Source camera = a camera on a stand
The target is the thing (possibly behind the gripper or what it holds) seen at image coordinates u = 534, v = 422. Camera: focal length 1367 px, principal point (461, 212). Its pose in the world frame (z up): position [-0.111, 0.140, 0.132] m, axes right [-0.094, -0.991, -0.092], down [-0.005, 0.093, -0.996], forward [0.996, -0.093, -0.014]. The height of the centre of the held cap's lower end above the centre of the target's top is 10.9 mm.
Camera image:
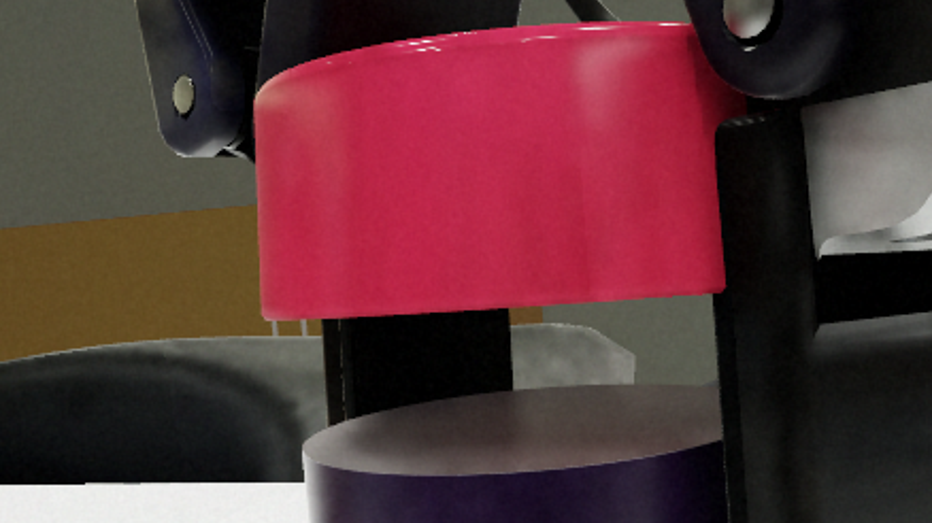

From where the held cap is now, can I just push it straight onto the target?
Not yet. Swing the held cap's back end 4.1 degrees to the near side, pivoting on its lower end. Move the held cap 0.19 cm left. Then push it straight on.
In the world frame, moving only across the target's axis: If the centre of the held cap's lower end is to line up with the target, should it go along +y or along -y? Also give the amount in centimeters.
0.19 cm +y
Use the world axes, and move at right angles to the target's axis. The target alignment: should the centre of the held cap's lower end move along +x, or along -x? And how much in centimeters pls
0.05 cm +x
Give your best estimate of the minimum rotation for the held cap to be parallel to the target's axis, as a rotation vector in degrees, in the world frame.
[-2, -4, 0]
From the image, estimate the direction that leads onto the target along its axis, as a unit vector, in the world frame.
[0.00, 0.00, -1.00]
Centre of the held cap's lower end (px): (544, 301)
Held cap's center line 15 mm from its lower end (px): (533, 136)
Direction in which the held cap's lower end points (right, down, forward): [0.07, 1.00, -0.06]
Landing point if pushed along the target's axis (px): (555, 421)
